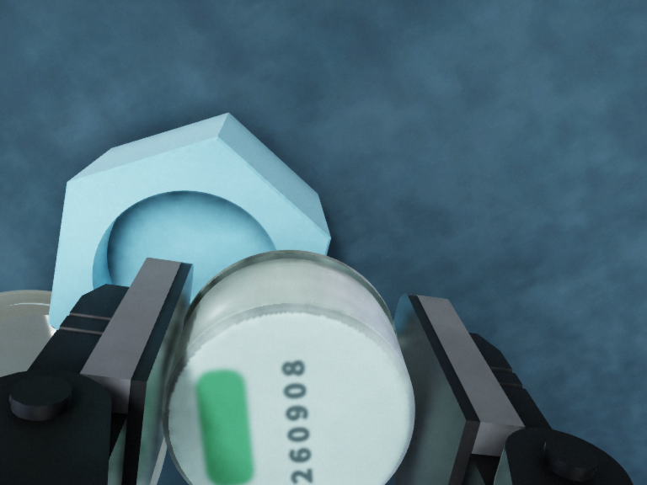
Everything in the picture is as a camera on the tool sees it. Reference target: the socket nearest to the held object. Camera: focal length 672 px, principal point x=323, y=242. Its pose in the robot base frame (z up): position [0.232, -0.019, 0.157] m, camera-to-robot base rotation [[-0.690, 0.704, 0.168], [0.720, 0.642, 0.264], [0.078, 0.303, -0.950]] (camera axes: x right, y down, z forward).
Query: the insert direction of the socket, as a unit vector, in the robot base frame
[0.00, 0.00, -1.00]
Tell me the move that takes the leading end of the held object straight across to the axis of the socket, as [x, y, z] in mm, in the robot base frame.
[11.1, -14.5, 0.0]
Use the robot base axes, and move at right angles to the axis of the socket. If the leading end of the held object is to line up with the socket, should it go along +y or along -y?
-y
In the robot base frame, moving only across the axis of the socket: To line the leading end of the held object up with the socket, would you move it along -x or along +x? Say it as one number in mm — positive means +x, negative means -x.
11
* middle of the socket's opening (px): x=188, y=282
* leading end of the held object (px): x=288, y=352
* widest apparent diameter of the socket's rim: 191 px
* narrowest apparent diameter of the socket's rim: 174 px
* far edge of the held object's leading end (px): x=274, y=446
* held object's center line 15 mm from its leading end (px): x=289, y=403
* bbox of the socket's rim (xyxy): [92, 190, 282, 365]
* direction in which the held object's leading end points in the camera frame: [-0.06, -0.29, 0.95]
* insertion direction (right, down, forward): [-0.08, -0.30, 0.95]
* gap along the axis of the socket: 27 mm
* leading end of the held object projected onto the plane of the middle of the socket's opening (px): x=284, y=289
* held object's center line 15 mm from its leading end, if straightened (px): x=291, y=404
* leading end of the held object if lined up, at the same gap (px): x=168, y=345
